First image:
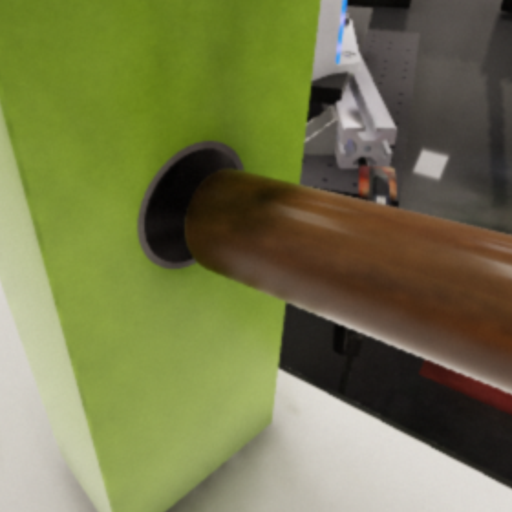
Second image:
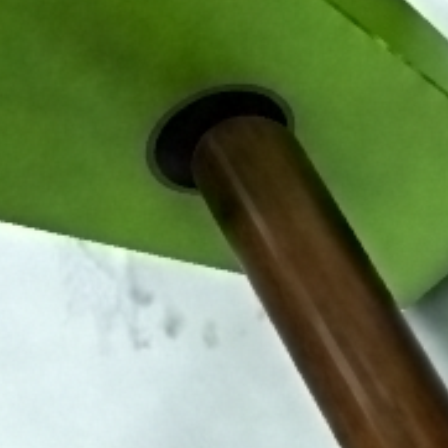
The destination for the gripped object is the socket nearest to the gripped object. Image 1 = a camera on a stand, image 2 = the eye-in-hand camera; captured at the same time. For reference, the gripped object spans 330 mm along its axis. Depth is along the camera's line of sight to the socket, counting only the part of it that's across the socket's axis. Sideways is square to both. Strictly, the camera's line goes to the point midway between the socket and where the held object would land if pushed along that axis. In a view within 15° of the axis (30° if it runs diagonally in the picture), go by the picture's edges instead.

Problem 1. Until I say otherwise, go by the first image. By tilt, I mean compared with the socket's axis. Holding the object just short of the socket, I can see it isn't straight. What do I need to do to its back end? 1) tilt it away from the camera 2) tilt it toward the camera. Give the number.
1

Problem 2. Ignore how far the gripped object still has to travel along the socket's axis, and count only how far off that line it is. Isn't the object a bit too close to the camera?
No

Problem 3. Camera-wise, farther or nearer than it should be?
Farther

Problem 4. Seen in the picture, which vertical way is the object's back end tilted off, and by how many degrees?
Up, 12°

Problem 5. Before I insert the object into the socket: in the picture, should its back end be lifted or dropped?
Dropped
